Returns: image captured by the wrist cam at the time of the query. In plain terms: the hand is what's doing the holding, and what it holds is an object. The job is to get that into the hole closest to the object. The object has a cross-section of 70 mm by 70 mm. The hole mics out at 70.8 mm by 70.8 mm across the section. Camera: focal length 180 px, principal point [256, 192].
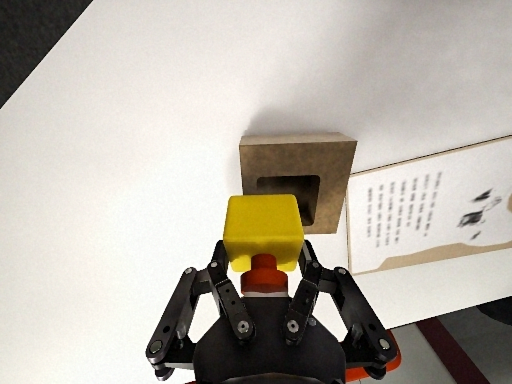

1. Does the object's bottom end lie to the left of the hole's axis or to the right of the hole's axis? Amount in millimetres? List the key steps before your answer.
Leading end at [262, 213], hole at [287, 203]
Gap along the axis ≈ 9.2 mm
Pushed straight in, it lands at [262, 209]
Its miss has a component of 25.7 px left
Scale that way ≈ 0.84 px/mm
Offset = 25.7 / 0.84 = 30.6 mm
Answer: left, 30.6 mm
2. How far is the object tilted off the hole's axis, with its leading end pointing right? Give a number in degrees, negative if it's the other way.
+3
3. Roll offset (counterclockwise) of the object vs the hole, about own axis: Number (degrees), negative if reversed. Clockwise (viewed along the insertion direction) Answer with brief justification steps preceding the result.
Across its leading end, its midline runs from [234, 214] to [290, 213]
Matched to the hole, that would run from [234, 214] to [290, 213]
So it's rolled about 0°
Answer: 0
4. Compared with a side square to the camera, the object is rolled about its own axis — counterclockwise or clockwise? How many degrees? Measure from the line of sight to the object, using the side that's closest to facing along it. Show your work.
Across its leading end, its midline runs from [234, 214] to [290, 213]
Square to the camera, that would run from [234, 214] to [290, 212]
So it's rolled about 0°
Answer: 0°
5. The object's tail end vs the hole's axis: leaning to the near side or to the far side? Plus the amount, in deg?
far side, 16°
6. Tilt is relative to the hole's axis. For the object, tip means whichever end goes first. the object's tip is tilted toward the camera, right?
yes
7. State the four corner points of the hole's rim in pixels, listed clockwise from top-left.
[256, 177], [321, 174], [313, 225], [258, 227]
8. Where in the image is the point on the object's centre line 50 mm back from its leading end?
[263, 254]
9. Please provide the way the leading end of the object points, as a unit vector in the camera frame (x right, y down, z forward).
[0.00, -0.70, 0.71]
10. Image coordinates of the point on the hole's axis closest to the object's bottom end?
[288, 207]
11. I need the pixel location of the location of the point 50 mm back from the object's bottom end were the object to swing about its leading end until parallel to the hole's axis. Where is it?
[264, 245]
